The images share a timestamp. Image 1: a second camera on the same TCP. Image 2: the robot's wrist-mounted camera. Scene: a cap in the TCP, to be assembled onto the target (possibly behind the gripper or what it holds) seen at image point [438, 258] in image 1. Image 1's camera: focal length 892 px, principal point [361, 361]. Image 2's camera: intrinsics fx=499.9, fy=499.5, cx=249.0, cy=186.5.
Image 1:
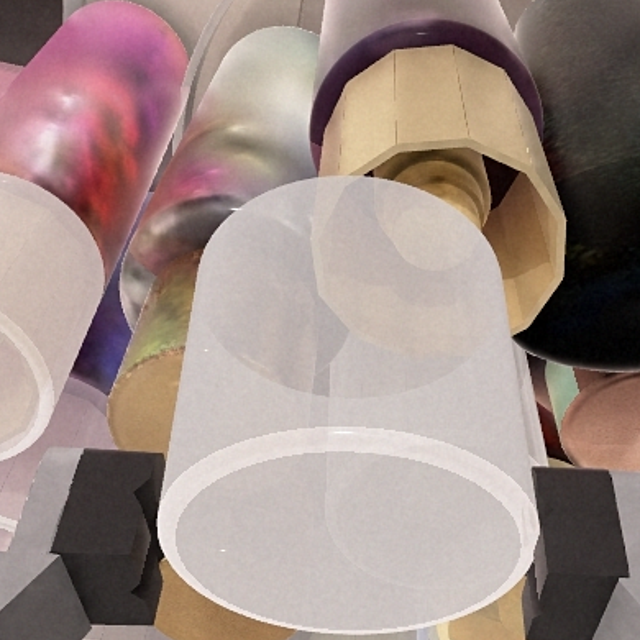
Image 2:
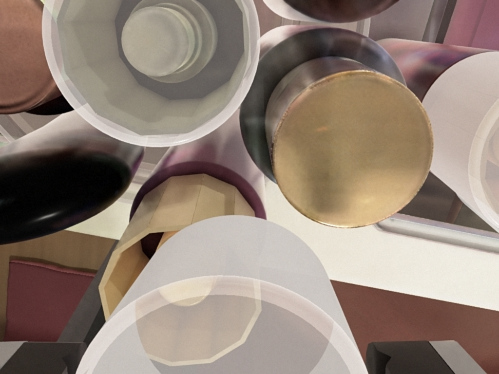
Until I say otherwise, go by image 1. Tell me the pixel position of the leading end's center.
[349, 299]
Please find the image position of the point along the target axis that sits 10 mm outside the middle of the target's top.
[441, 291]
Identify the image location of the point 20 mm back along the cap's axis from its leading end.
[347, 395]
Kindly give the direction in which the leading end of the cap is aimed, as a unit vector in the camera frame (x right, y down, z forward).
[0.01, -0.74, 0.67]
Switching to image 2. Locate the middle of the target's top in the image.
[180, 299]
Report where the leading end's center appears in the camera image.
[235, 312]
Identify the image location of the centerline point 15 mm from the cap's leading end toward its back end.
[232, 339]
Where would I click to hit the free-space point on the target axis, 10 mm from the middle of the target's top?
[175, 320]
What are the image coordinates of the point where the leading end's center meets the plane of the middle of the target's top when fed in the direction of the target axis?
[235, 291]
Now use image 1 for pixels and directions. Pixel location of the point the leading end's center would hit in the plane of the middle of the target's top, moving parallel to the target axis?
[351, 268]
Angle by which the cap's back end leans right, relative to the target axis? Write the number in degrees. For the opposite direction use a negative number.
0
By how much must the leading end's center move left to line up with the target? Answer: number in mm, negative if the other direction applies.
-14.6
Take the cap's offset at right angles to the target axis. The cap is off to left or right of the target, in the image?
Left
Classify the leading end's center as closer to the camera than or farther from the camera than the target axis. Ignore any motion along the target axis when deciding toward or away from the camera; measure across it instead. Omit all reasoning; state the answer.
Farther
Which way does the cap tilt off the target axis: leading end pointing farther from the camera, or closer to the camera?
Closer
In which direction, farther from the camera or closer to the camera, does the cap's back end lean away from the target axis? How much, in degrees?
10 deg farther
